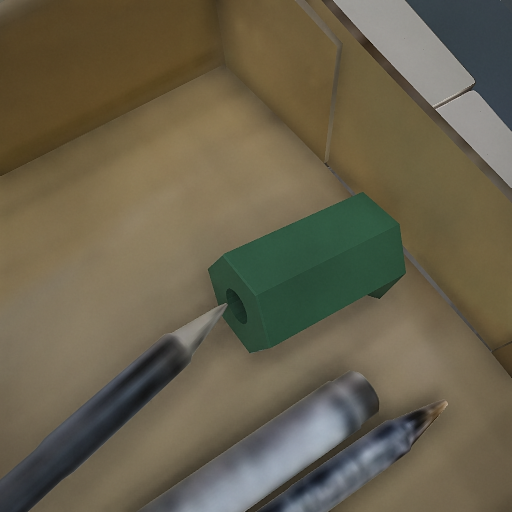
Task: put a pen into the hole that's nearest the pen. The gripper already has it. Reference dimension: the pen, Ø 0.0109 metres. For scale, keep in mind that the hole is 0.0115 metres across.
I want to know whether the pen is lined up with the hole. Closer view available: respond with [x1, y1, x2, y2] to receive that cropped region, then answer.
[140, 220, 310, 390]
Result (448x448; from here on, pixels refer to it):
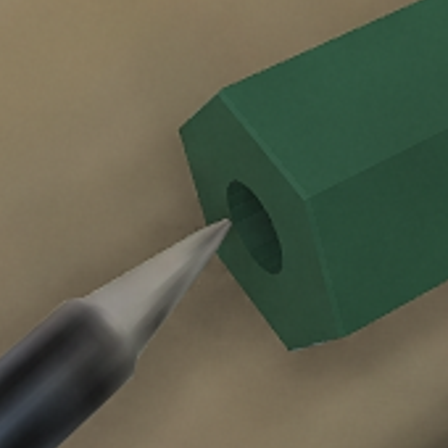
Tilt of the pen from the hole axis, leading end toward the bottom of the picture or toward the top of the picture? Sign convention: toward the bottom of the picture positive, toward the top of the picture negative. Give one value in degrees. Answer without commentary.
-14
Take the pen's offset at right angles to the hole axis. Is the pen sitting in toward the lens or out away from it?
out
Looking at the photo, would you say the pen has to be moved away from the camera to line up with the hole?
No
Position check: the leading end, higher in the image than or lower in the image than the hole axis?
Higher
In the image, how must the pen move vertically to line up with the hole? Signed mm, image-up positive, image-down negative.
-1.9 mm
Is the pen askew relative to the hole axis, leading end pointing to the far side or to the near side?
Far side
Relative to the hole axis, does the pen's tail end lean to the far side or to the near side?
Near side
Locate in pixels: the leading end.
[228, 222]
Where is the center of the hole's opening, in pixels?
[254, 227]
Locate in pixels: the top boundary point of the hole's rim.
[231, 180]
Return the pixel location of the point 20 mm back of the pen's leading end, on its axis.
[102, 335]
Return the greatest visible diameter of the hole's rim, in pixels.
103
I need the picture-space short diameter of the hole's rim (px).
35
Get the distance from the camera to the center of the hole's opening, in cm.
15.8 cm
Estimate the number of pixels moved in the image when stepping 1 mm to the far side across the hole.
3.1
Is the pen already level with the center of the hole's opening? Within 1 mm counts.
Yes
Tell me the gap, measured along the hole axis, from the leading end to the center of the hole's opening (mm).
0.9
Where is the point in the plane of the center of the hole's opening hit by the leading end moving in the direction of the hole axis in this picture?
[235, 218]
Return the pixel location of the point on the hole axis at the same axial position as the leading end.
[247, 231]
